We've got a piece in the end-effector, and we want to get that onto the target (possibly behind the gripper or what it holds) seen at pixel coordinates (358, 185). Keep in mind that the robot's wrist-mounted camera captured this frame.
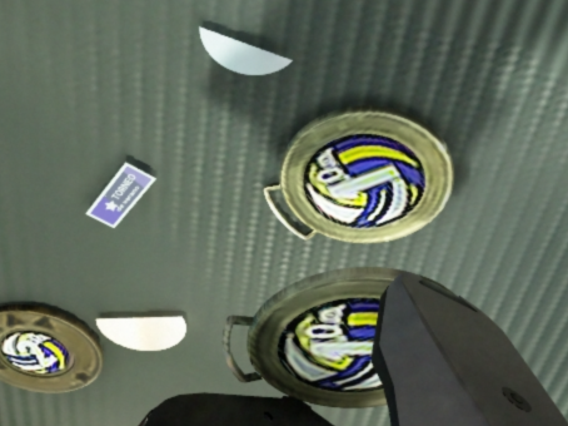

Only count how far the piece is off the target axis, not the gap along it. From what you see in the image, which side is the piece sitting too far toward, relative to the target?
The left
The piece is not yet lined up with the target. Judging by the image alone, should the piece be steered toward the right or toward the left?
Toward the right
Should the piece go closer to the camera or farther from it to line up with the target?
Farther
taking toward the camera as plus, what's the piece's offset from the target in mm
+10.2 mm
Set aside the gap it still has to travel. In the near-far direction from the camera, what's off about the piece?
It's too near the camera.
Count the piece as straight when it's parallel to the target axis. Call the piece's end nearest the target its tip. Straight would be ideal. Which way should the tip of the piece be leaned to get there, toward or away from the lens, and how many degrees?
Away from the lens, 3°
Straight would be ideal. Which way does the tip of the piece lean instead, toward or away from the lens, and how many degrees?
Toward the lens, 3°
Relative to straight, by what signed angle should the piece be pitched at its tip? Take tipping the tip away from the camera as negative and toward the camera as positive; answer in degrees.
-3°
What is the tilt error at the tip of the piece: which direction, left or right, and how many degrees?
Left, 3°
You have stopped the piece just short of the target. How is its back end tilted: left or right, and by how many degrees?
Right, 3°
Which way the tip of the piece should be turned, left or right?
It should be turned to the right.
